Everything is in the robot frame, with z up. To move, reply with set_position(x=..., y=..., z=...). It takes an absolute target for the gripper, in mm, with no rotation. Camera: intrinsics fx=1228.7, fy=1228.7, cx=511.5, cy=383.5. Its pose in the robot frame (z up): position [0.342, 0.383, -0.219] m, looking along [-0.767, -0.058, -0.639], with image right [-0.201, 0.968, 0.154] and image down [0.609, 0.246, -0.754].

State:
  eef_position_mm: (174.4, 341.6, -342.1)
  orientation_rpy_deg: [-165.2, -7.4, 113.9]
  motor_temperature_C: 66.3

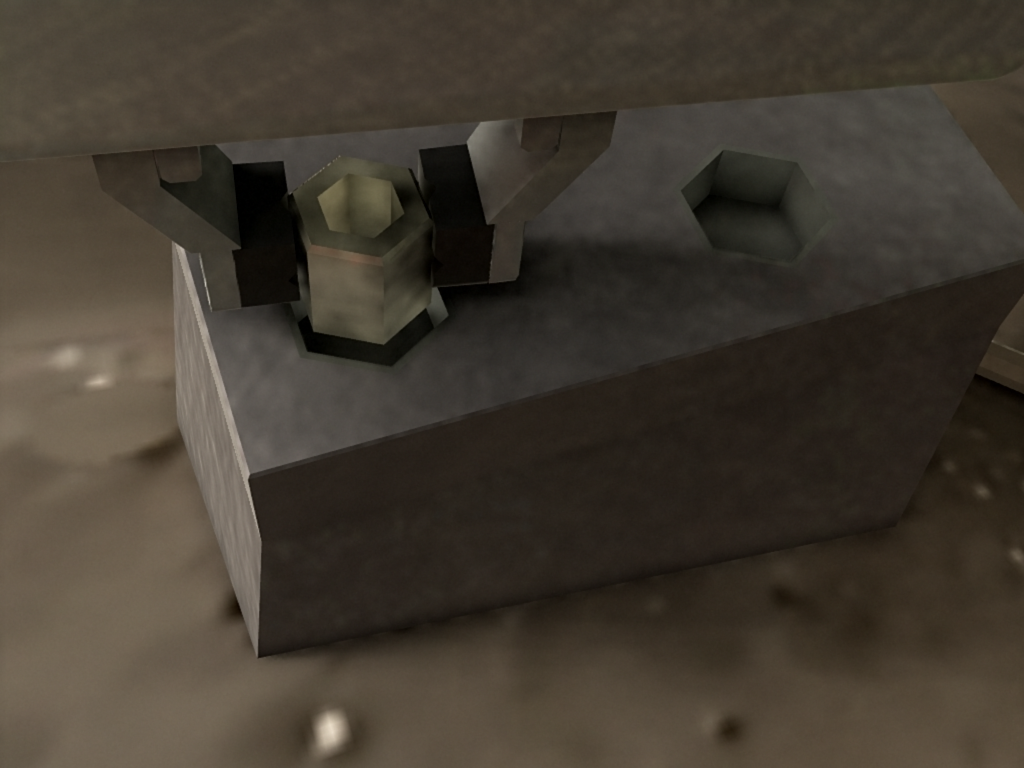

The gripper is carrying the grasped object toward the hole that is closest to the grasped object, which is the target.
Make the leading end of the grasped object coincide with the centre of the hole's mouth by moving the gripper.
set_position(x=175.7, y=342.8, z=-343.1)
